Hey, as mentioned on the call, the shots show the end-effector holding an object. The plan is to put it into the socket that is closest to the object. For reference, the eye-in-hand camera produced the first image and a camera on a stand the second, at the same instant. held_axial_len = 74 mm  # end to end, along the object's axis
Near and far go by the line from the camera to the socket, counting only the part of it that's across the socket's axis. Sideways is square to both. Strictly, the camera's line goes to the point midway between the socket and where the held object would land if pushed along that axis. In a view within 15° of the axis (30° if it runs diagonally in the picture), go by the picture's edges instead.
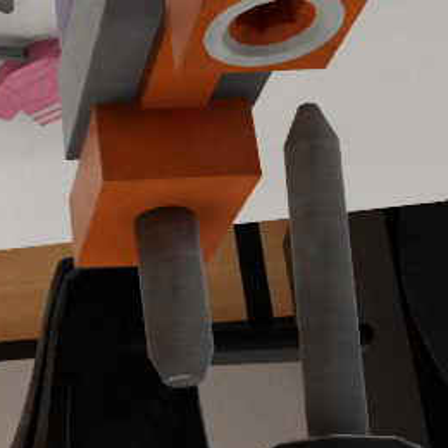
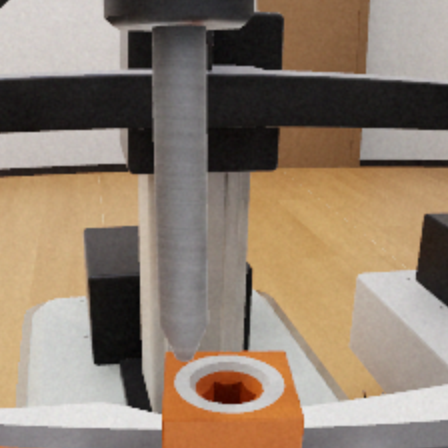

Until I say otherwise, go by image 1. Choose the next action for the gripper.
Swing the object's back end 4° right, pivoting on its leading end. Shift the object 2.2 mm left and 7.5 mm to the near side. Then slide it straight in.
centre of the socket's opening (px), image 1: (272, 29)
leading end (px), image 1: (307, 105)
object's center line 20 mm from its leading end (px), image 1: (322, 268)
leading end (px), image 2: (184, 359)
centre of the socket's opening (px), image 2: (229, 382)
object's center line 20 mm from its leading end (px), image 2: (181, 202)
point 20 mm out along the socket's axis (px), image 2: (234, 243)
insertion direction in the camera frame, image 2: [-0.03, 0.94, 0.35]
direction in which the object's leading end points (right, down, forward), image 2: [0.00, 0.96, 0.28]
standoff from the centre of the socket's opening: 6.3 mm
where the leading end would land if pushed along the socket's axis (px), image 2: (184, 401)
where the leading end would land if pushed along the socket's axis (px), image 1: (298, 58)

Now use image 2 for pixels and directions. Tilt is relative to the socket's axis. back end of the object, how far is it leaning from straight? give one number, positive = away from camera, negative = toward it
+4°

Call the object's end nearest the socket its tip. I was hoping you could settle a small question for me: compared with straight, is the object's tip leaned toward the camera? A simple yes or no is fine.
Yes
